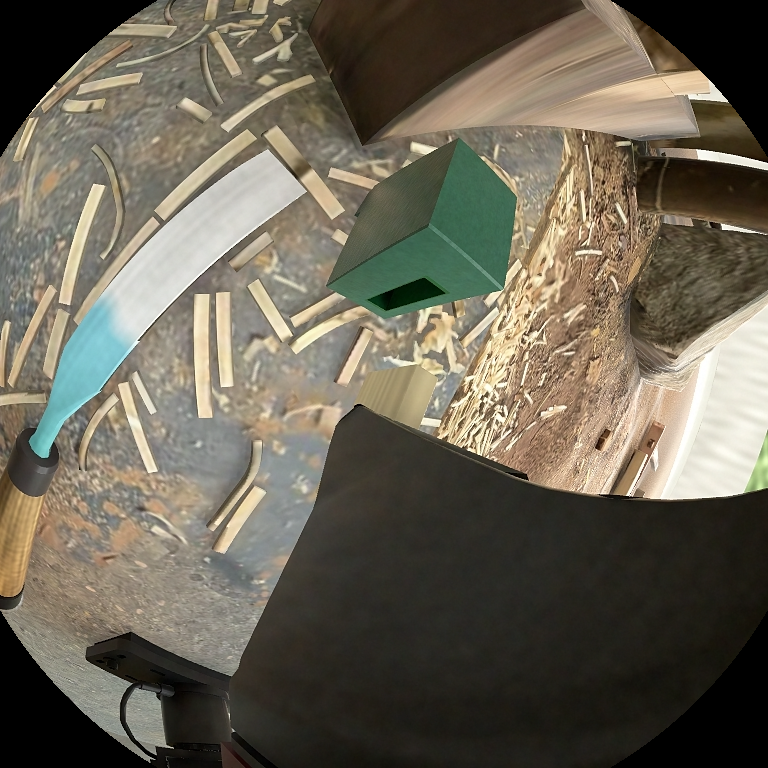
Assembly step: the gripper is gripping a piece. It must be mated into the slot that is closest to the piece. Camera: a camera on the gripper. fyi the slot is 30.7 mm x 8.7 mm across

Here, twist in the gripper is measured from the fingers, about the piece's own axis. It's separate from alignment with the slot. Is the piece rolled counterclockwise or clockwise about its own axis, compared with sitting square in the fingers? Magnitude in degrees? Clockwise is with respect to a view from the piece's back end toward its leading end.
counterclockwise, 7°

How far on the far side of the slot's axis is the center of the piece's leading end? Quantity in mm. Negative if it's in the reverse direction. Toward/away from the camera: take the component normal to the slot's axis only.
3.3

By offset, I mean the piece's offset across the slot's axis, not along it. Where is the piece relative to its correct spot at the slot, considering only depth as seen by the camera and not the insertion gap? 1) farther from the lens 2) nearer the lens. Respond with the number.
1

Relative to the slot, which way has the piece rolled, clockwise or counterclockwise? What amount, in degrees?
counterclockwise, 6°

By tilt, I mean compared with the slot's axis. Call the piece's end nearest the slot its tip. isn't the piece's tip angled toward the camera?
no

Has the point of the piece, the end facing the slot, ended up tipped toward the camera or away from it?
Away from it
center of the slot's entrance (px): (402, 296)
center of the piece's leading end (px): (399, 374)
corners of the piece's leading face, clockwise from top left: (367, 371), (416, 363), (439, 377), (386, 382)
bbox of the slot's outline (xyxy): [366, 277, 446, 311]
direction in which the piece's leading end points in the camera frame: [0.39, -0.89, 0.24]
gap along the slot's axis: 23.5 mm
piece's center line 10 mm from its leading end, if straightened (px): (389, 405)
